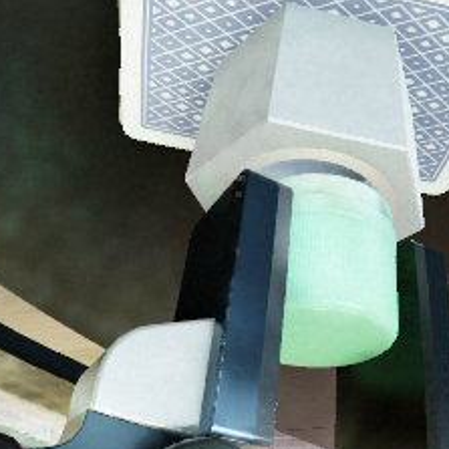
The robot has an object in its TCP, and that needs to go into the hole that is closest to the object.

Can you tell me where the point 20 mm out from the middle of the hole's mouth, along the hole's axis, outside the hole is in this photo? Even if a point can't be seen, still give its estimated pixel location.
[300, 307]
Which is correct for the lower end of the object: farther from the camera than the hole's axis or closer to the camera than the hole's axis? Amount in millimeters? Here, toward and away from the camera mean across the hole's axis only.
Closer, 3.2 mm
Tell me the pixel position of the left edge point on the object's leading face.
[245, 215]
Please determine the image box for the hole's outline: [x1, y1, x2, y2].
[235, 159, 381, 248]
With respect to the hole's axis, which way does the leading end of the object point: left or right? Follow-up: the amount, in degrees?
Left, 1°
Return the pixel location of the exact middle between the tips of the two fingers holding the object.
[318, 240]
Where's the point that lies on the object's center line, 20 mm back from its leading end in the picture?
[313, 326]
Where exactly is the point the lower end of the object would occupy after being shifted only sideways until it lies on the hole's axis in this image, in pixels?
[306, 229]
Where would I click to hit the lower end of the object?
[318, 220]
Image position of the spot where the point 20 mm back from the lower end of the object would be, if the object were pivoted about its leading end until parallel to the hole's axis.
[311, 326]
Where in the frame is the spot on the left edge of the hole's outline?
[234, 203]
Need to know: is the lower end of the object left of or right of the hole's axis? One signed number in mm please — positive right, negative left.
+1.9
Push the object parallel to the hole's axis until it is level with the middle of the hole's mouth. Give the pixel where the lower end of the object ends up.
[319, 198]
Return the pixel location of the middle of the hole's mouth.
[308, 208]
